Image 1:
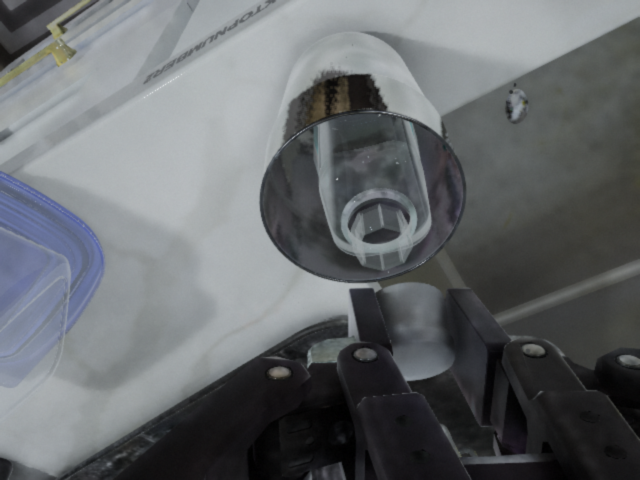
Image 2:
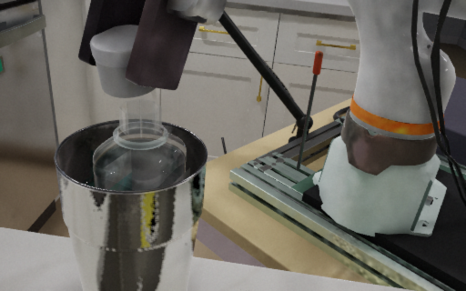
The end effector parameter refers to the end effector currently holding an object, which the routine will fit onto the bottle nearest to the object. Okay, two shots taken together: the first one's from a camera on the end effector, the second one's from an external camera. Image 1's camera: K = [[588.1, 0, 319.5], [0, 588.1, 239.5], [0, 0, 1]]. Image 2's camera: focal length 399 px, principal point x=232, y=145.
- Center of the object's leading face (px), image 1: x=404, y=304
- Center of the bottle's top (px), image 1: x=383, y=248
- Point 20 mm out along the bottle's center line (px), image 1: x=390, y=293
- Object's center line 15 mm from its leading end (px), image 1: x=411, y=350
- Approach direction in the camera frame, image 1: [-0.01, -0.61, 0.79]
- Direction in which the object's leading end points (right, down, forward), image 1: [-0.05, -0.78, 0.63]
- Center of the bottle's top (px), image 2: x=140, y=106
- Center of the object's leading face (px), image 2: x=131, y=82
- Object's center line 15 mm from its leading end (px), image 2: x=124, y=47
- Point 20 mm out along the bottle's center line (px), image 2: x=139, y=62
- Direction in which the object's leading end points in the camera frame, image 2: [0.02, 0.76, 0.65]
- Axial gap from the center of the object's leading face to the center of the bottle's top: 0.015 m
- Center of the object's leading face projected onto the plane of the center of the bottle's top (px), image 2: x=132, y=116
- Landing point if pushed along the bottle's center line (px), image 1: x=398, y=271
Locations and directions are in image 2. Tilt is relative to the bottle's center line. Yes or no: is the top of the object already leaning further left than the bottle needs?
yes
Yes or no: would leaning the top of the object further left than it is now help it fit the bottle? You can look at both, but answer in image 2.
no
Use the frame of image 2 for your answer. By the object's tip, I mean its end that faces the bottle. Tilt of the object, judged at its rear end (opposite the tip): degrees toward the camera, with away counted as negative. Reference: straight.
10°
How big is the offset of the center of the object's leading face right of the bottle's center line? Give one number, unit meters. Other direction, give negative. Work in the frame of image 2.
-0.003
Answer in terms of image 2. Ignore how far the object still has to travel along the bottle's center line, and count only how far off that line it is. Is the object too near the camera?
Yes
